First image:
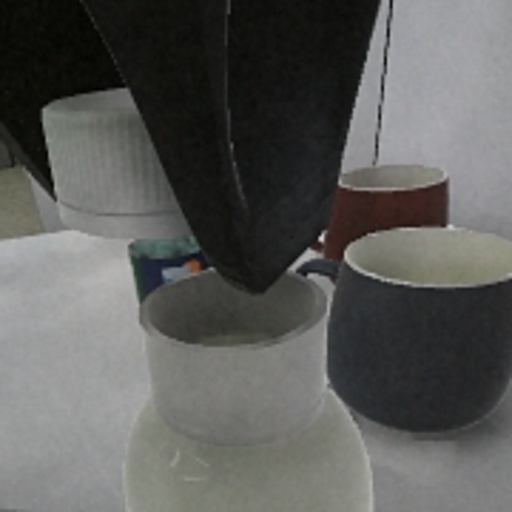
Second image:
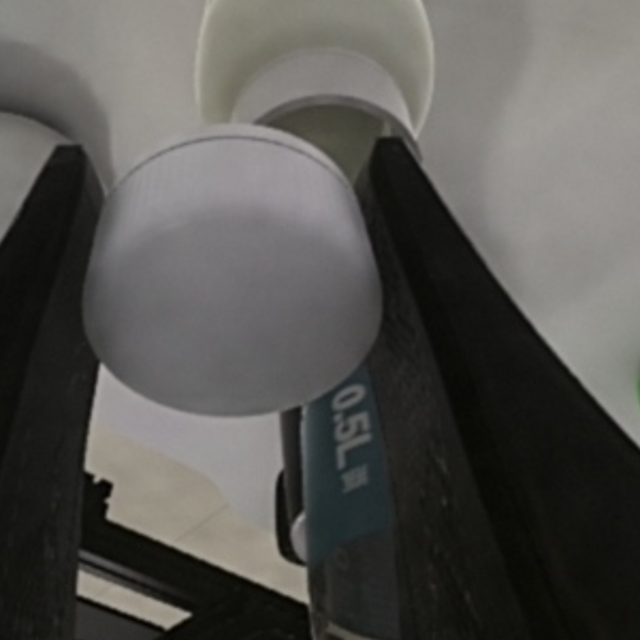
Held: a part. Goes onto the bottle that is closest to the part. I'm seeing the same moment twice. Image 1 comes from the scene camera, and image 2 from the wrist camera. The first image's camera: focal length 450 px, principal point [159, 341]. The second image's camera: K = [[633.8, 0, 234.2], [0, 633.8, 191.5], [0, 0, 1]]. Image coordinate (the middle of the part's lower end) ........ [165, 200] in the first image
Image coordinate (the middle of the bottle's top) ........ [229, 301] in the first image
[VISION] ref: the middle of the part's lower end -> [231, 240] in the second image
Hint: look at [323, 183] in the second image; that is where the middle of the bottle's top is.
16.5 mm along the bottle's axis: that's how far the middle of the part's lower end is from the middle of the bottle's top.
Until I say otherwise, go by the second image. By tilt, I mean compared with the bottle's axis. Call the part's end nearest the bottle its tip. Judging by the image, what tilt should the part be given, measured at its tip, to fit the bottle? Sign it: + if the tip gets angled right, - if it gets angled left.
4°
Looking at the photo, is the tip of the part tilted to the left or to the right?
To the left.
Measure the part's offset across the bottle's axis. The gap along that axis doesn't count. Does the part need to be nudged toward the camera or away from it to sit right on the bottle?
Away from it
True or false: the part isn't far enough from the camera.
True
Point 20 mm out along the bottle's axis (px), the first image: [221, 188]
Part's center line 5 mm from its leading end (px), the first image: [163, 172]
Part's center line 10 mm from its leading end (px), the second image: [232, 285]
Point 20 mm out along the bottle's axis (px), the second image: [332, 260]
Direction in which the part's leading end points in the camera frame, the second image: [-0.02, -0.54, 0.84]
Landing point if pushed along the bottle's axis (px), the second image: [236, 180]
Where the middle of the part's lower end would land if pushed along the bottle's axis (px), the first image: [176, 282]
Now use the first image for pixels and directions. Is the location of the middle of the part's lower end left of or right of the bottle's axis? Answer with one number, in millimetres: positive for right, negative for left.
-9.6
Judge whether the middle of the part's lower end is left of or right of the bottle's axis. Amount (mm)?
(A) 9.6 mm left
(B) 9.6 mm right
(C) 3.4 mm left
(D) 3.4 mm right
A
